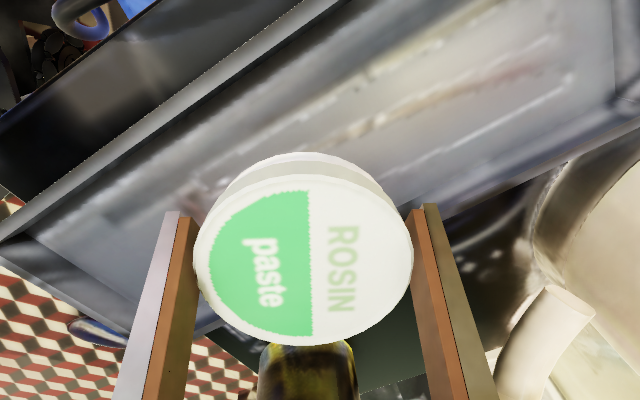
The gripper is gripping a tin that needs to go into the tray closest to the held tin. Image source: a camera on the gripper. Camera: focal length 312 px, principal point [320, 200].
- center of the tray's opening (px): [302, 182]
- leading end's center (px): [305, 237]
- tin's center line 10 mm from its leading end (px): [305, 256]
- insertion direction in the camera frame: [-0.07, -0.55, 0.83]
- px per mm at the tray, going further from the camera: 2.3
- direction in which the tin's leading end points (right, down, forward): [-0.04, -0.48, 0.88]
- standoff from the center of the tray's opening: 23 mm
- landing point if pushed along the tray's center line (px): [303, 198]
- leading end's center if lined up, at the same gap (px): [304, 219]
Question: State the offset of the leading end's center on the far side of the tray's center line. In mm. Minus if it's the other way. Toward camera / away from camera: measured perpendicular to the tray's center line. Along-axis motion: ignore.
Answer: 7
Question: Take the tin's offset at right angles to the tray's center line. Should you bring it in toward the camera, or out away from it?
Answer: In toward the camera
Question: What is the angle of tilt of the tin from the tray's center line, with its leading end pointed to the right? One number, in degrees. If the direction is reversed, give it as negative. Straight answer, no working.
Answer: 1
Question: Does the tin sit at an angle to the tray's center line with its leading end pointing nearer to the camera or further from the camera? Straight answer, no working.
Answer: further
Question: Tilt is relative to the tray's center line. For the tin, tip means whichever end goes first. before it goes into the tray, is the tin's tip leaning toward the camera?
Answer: no
